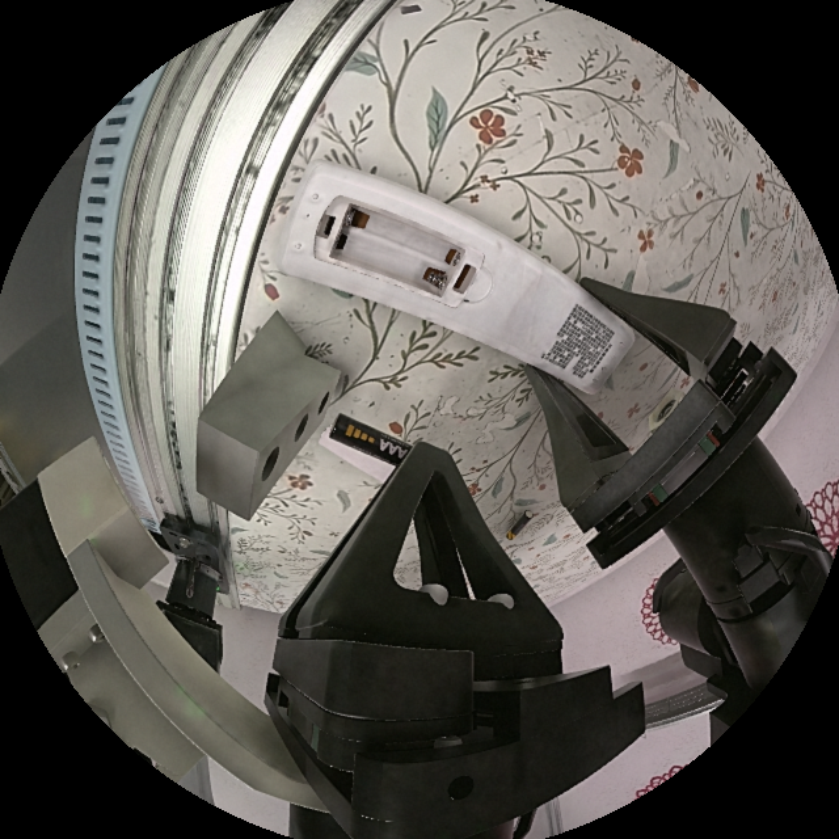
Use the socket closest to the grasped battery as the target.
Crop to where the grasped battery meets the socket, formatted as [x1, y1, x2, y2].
[250, 330, 420, 500]
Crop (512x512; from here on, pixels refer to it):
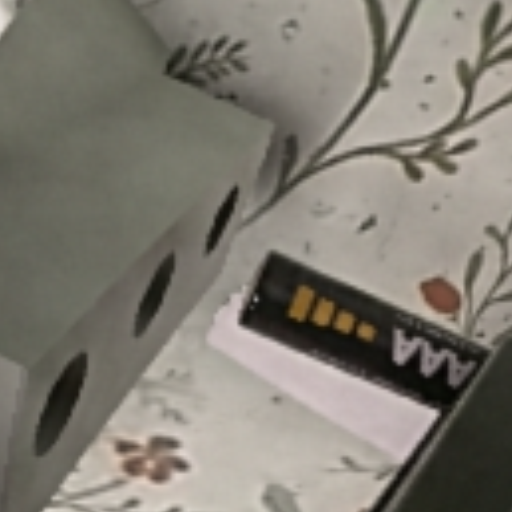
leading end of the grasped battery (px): (250, 285)
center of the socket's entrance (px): (154, 295)
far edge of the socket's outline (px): (163, 298)
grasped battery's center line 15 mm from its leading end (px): (360, 334)
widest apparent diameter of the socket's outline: 95 px
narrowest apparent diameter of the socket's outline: 19 px
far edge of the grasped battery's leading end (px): (247, 284)
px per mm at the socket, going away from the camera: 1.7
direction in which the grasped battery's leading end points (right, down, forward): [-0.85, -0.41, -0.32]
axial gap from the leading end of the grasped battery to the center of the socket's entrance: 10 mm
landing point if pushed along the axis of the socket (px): (176, 250)
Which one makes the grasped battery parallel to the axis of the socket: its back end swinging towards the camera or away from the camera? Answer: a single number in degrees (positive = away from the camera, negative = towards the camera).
-11
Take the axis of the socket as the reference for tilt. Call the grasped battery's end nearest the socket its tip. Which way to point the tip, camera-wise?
Away from the camera.
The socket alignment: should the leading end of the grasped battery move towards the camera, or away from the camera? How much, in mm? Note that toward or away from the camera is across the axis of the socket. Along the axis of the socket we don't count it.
Hard to tell from this view: somewhere between 8 mm towards and 3 mm away. A closer look or another angle would help.
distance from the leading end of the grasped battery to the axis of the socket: 6 mm
